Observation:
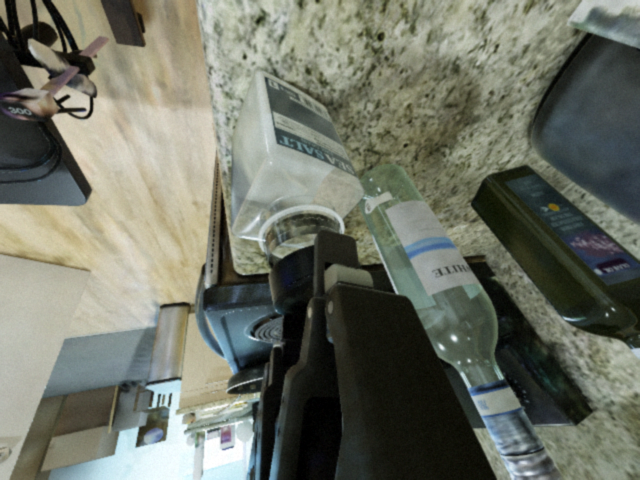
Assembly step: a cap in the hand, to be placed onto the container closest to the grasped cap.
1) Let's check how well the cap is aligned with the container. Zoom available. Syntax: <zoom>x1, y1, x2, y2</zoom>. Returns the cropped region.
<zoom>220, 180, 360, 320</zoom>
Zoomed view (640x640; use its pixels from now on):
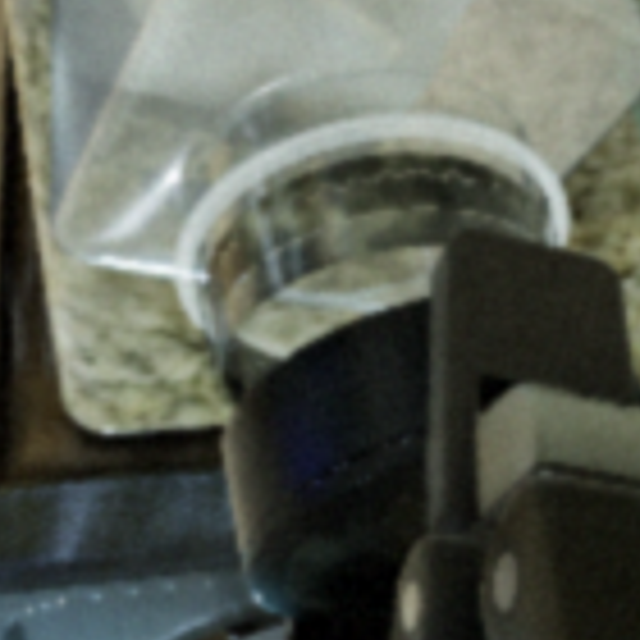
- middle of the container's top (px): (398,355)
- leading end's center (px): (426,405)
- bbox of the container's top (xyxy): [212, 238, 575, 447]
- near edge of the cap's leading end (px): (405,299)
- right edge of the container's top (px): (576,315)
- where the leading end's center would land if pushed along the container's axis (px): (419,372)
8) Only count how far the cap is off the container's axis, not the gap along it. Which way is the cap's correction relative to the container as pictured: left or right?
Left
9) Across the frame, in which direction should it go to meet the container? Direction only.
left
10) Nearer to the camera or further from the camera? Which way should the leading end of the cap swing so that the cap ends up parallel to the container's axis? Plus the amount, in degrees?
further, 3 deg
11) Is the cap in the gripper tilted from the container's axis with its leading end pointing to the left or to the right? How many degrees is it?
left, 4 deg
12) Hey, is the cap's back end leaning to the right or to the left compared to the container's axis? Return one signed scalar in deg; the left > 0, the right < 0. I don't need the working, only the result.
-4
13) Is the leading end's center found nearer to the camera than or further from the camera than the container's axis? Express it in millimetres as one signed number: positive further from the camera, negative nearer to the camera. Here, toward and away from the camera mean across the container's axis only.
5.6
